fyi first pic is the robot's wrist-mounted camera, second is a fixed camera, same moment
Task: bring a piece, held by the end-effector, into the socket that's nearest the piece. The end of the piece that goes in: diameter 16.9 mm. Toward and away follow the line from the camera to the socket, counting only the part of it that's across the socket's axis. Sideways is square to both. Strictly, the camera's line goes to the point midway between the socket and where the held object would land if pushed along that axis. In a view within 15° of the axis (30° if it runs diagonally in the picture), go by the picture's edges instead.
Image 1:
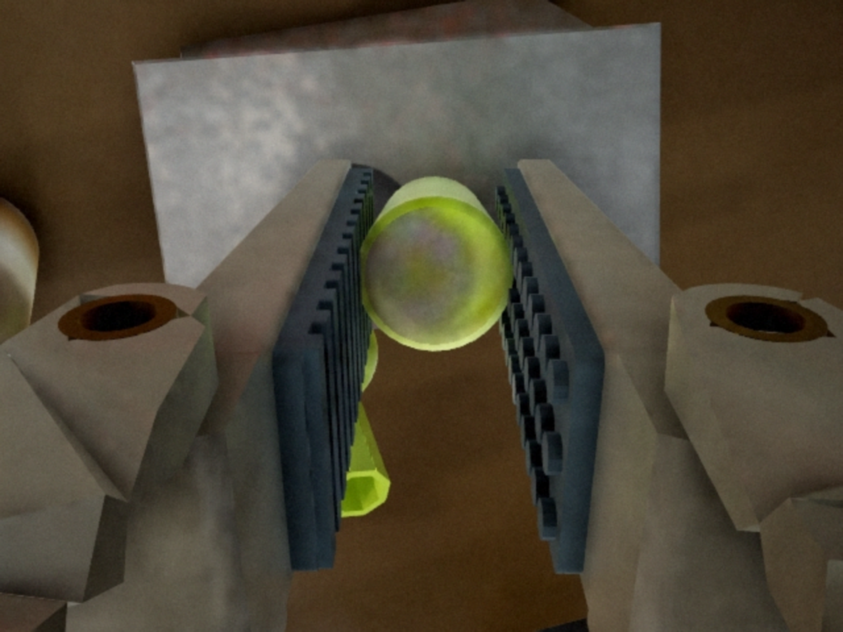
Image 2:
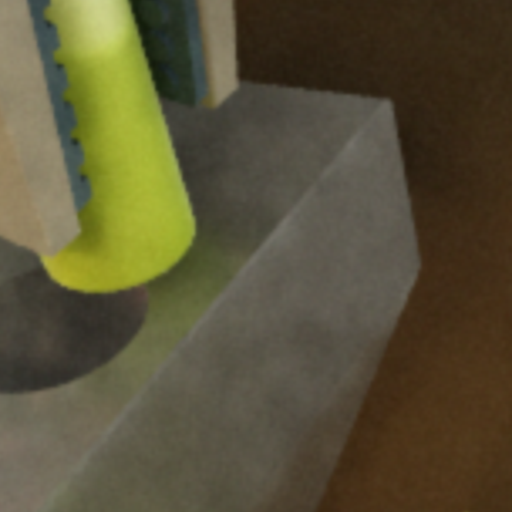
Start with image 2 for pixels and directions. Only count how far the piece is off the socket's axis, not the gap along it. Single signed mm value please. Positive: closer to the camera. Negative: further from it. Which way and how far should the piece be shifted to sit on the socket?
8.0
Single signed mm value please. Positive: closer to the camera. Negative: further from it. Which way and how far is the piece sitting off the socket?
-8.0
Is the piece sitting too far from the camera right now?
Yes
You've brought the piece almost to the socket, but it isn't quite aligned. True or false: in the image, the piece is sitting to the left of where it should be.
False
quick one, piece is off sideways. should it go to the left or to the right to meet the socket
to the left
